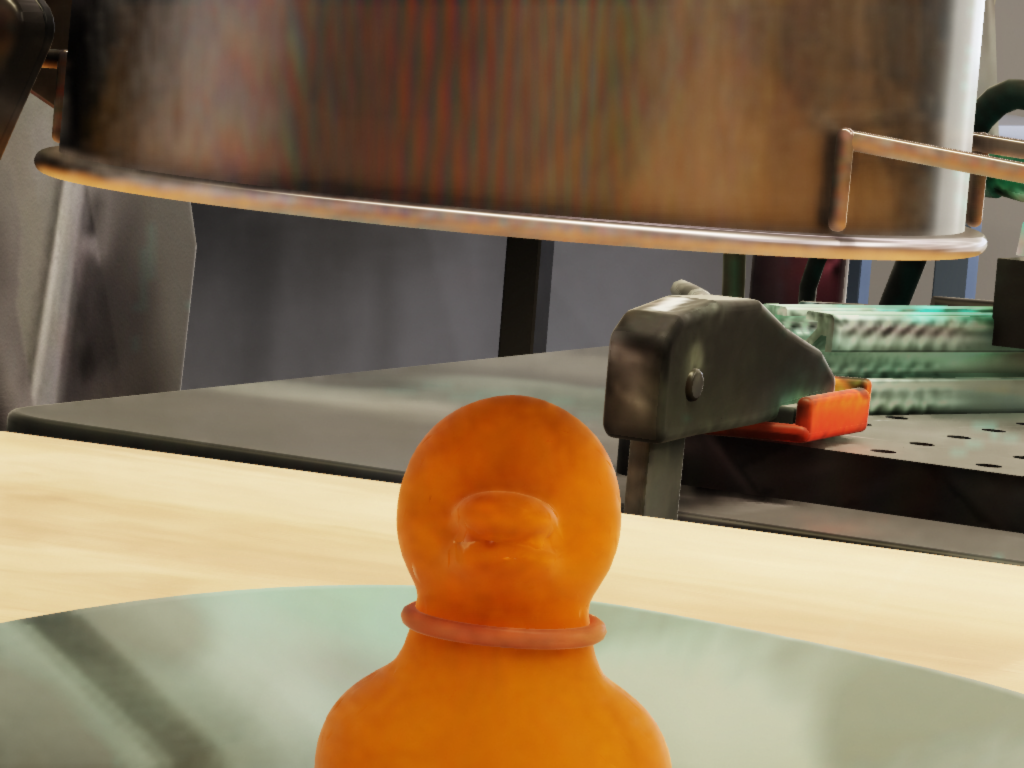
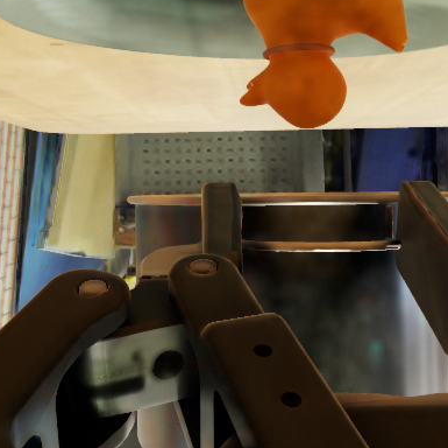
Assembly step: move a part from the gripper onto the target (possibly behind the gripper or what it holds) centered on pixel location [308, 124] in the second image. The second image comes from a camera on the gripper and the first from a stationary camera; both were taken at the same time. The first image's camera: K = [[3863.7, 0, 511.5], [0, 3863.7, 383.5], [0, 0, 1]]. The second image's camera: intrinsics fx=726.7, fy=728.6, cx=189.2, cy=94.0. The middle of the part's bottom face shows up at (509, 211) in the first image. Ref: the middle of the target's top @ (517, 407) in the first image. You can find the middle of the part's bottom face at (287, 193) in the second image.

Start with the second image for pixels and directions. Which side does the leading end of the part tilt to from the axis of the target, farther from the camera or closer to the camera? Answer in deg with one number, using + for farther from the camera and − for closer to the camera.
0

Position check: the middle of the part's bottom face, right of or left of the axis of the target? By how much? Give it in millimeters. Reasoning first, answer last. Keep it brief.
Leading end at (287, 193), target at (308, 124)
Gap along the axis ≈ 20.5 mm
Pushed straight on, it lands at (285, 125)
Its miss has a component of 23.3 px left
Scale that way ≈ 3.34 px/mm
Offset = 23.3 / 3.34 = 7.0 mm
Answer: 7.0 mm left
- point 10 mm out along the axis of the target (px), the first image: (524, 311)
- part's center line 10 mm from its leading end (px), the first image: (518, 113)
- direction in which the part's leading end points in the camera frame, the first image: [-0.09, 0.99, 0.09]
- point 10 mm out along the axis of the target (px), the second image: (309, 157)
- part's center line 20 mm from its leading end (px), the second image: (289, 261)
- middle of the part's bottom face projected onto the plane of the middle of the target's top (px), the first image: (493, 411)

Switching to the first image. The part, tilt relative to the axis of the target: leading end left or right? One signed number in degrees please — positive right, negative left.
0
